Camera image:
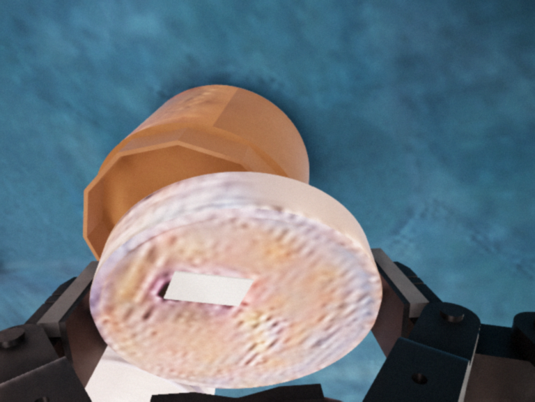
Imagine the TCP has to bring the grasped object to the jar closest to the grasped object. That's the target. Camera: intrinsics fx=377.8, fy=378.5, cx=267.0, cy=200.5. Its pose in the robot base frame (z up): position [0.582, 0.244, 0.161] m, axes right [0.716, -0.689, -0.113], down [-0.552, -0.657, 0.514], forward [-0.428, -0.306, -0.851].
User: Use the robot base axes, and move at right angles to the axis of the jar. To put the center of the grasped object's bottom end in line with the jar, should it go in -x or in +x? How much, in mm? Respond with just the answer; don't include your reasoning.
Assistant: -x, 10.8 mm

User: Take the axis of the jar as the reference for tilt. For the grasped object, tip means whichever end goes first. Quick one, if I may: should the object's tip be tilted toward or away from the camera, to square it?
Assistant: Away

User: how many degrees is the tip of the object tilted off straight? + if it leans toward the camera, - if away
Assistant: +3°

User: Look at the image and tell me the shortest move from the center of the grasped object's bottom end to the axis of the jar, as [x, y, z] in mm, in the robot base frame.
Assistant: [-10.8, 16.3, 0.0]

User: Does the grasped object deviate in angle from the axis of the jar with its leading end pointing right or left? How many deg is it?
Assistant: left, 12°

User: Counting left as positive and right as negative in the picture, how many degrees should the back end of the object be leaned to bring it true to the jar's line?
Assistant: 12°

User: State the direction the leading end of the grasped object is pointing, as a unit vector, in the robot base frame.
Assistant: [-0.05, 0.21, -0.98]
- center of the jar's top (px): (189, 245)
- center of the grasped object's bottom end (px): (239, 279)
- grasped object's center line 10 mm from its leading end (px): (240, 305)
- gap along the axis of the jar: 10.1 mm
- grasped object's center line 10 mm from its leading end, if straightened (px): (234, 302)
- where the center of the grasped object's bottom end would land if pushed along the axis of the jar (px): (245, 259)
